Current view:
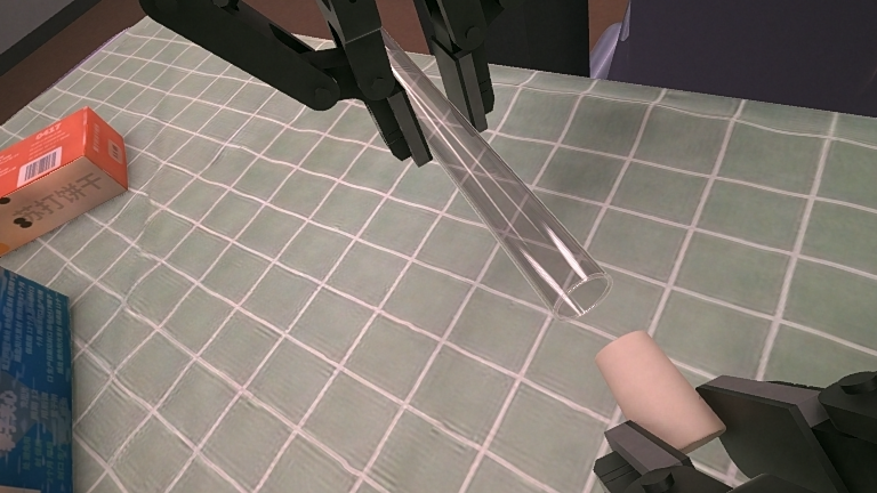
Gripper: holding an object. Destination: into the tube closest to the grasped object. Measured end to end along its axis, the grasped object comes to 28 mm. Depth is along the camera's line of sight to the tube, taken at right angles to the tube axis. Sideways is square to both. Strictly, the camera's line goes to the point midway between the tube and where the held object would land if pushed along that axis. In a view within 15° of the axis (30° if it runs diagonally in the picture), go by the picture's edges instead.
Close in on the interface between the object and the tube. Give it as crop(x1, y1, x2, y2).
crop(470, 223, 740, 493)
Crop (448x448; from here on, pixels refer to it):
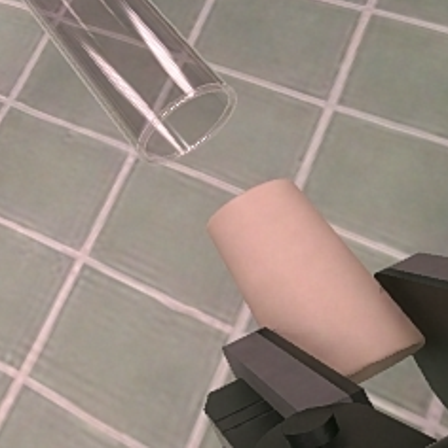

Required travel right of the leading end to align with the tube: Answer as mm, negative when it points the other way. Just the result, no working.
0.6

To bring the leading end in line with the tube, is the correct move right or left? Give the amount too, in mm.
0.6 mm right

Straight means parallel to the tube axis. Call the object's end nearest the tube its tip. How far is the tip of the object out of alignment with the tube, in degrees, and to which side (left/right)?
5 degrees, right

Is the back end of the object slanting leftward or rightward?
It slants leftward.

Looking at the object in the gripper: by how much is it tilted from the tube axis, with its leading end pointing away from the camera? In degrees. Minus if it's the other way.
-2
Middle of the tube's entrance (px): (189,128)
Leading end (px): (248,204)
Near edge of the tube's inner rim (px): (175,111)
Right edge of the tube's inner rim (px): (230,97)
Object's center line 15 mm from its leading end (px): (307,291)
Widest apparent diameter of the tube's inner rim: 102 px
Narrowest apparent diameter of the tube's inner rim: 42 px
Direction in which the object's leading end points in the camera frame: [-0.36, -0.73, 0.58]
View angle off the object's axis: 74 degrees
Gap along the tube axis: 16.3 mm
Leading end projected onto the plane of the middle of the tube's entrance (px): (186,129)
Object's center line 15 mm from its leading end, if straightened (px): (315,285)
